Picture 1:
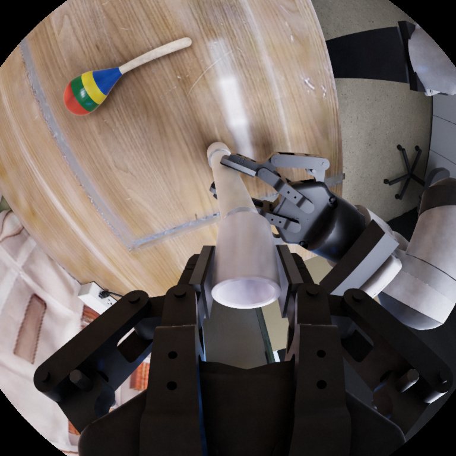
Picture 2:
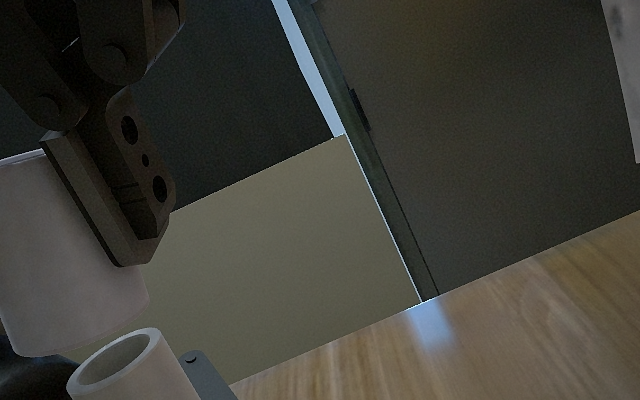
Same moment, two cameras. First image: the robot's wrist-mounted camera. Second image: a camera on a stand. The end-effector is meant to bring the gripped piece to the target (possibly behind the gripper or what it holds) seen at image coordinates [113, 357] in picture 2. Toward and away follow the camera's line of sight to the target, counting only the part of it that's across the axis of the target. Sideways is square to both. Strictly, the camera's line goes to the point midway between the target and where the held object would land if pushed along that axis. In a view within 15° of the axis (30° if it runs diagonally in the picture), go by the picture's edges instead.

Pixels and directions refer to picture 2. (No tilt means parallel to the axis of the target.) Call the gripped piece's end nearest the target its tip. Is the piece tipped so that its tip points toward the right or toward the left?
Its tip points toward the left.
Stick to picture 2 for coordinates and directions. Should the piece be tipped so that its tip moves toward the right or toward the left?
Its tip should move toward the right.
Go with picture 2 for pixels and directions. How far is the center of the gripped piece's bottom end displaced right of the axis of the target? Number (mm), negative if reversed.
-1.6
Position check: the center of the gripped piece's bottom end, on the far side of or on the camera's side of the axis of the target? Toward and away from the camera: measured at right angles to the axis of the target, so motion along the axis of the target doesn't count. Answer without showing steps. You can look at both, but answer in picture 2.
camera's side
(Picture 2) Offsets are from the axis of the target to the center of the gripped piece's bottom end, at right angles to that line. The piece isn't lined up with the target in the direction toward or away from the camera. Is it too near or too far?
Too near
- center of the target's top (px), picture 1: x=241, y=223
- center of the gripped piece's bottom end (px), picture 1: x=244, y=232
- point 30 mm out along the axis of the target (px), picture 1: x=251, y=254
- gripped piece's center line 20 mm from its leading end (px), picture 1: x=245, y=257
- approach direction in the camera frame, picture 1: [-0.13, -0.61, 0.78]
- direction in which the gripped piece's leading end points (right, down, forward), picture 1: [0.04, -0.68, 0.73]
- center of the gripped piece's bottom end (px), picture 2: x=84, y=322
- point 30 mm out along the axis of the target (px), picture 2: x=54, y=260
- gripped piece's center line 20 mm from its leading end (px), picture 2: x=57, y=249
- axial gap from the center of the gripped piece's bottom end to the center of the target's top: 12.9 mm
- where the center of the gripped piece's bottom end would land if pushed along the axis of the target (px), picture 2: x=109, y=363
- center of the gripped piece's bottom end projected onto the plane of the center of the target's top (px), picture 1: x=240, y=220
